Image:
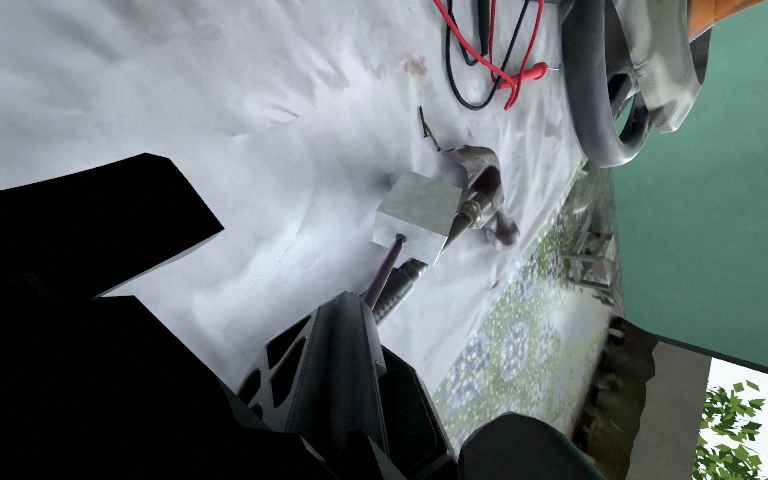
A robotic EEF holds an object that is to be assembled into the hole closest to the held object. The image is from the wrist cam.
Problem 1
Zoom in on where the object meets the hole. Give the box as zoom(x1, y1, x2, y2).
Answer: zoom(340, 210, 440, 310)
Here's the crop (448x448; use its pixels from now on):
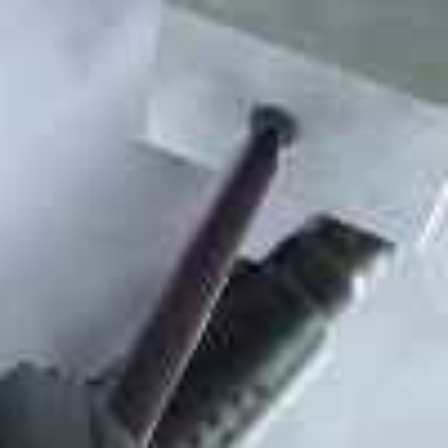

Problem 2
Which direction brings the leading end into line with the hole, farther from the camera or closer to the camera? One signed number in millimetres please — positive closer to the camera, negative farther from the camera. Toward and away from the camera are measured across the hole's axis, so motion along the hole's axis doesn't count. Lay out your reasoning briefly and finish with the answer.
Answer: Leading end at [269, 133], hole at [273, 126]
Gap along the axis ≈ 1.1 mm
Pushed straight in, it lands at [272, 127]
Its miss has a component of 0.9 px farther from the camera
Scale that way ≈ 5.78 px/mm
Offset = 0.9 / 5.78 = 0.2 mm
Answer: +0.2

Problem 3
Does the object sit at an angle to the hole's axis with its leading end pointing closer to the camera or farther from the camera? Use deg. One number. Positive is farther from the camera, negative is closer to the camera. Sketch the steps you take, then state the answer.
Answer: Leading end at [269, 133]
30 mm back along its center line: [165, 335]
If it were straight, that would be at [168, 327]
The difference has a component of 9.4 px farther from the camera
At about 5.23 px/mm, that's 9.4 / 5.23 = 1.8 mm
Its rear end leans asin(1.8 / 30) = 3° that way, so its leading end points closer to the camera
Answer: -3
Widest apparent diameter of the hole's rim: 56 px
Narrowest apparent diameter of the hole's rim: 39 px
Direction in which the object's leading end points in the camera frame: [0.39, -0.68, 0.62]
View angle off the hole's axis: 46°
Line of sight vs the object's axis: 50°
